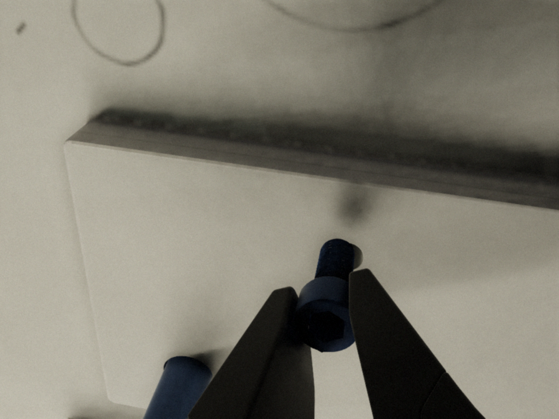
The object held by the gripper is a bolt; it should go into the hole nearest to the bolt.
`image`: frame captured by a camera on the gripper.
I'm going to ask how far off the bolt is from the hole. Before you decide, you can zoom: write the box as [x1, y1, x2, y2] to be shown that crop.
[250, 130, 510, 390]
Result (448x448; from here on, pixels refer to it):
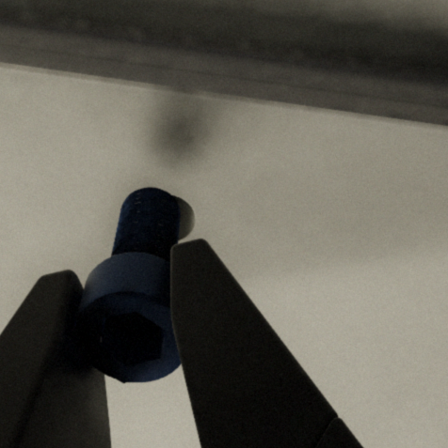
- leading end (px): (150, 210)
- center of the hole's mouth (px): (164, 219)
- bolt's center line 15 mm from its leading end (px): (141, 271)
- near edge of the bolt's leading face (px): (153, 184)
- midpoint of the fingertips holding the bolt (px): (126, 291)
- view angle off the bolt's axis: 30 degrees
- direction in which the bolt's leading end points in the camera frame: [0.18, -0.42, 0.89]
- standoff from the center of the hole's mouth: 7.9 mm
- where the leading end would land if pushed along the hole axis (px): (153, 178)

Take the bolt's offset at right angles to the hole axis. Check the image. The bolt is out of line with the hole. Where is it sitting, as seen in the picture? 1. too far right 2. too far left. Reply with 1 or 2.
2

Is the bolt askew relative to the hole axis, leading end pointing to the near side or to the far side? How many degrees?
7 degrees to the far side

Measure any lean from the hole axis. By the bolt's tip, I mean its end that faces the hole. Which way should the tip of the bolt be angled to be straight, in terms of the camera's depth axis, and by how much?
Toward the camera, 7°

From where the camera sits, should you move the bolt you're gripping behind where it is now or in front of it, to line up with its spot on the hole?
Behind
